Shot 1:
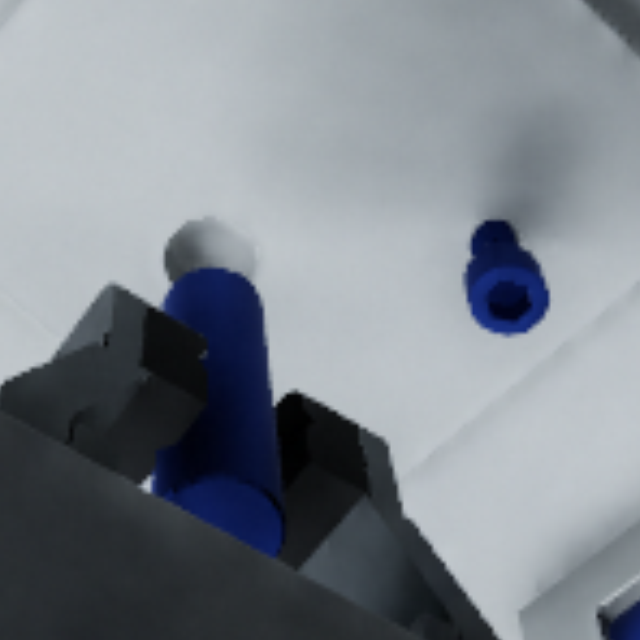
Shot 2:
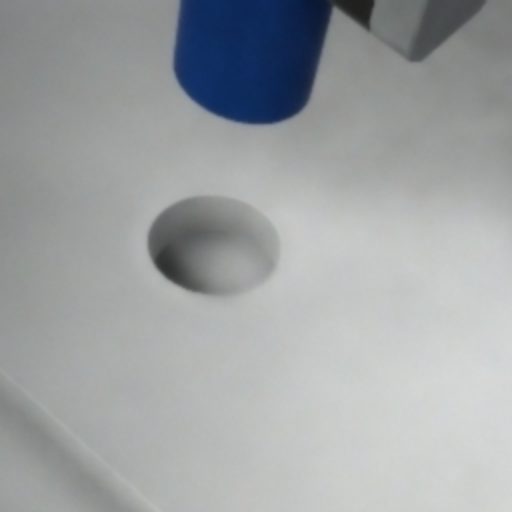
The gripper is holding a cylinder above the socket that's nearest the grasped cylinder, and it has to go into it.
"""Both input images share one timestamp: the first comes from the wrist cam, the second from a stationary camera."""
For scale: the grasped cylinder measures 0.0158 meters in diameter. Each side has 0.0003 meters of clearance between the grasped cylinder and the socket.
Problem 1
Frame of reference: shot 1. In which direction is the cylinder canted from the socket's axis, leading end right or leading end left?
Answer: left
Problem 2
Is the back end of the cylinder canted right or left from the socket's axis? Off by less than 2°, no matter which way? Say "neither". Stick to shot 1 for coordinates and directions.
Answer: right
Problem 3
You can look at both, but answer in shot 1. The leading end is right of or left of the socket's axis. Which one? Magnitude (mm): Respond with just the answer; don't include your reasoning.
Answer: right, 1.9 mm
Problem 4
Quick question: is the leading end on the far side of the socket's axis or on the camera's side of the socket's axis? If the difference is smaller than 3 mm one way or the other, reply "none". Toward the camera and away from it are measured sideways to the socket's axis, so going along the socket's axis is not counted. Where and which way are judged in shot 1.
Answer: camera's side
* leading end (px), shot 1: (212, 311)
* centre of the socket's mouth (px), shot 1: (210, 261)
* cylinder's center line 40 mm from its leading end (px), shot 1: (216, 482)
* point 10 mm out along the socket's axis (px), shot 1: (204, 289)
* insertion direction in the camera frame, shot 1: [0.07, -0.29, 0.95]
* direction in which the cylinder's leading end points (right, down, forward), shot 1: [-0.05, -0.30, 0.95]
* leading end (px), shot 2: (243, 76)
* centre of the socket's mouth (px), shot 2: (215, 243)
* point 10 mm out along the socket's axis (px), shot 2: (215, 193)
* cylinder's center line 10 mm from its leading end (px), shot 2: (255, 11)
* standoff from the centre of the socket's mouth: 25.5 mm
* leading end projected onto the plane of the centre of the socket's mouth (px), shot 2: (240, 216)
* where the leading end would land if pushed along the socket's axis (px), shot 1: (226, 237)
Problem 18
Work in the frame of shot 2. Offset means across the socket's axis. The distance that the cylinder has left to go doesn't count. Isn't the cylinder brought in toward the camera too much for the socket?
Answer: No
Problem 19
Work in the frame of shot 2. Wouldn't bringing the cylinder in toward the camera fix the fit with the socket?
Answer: Yes
